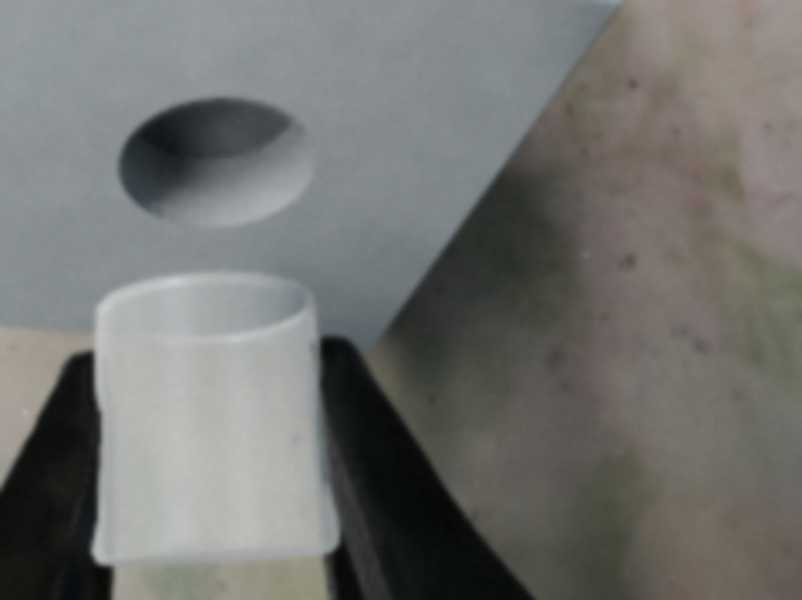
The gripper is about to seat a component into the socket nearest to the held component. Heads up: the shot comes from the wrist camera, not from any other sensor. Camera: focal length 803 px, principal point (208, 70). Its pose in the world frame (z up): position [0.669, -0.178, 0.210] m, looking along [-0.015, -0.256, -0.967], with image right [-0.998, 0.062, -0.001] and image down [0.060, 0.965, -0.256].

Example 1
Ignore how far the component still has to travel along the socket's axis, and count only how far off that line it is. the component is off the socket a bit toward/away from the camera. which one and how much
toward, 3.7 mm
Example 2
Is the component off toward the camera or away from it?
toward
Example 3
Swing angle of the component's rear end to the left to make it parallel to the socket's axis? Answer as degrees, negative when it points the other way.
-1
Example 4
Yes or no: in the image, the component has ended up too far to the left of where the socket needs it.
Yes
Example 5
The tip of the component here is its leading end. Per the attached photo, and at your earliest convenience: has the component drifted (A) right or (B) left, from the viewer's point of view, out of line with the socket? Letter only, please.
B
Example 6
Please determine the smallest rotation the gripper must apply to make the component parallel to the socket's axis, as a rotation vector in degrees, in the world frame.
[14, 0, 1]
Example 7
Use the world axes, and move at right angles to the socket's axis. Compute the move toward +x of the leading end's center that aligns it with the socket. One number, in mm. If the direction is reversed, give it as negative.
-2.8
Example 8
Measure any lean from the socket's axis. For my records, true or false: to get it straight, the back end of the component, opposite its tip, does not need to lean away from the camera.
True
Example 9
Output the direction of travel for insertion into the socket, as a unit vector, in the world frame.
[0.00, -0.85, -0.53]
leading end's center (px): (205, 308)
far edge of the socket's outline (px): (221, 227)
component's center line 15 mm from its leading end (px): (211, 446)
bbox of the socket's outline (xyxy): [118, 98, 316, 227]
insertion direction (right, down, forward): [-0.05, -0.68, 0.73]
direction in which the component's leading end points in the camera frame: [-0.05, -0.84, 0.55]
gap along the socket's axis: 24.3 mm
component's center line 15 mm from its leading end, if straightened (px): (212, 436)
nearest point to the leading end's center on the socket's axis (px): (230, 322)
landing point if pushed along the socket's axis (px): (197, 152)
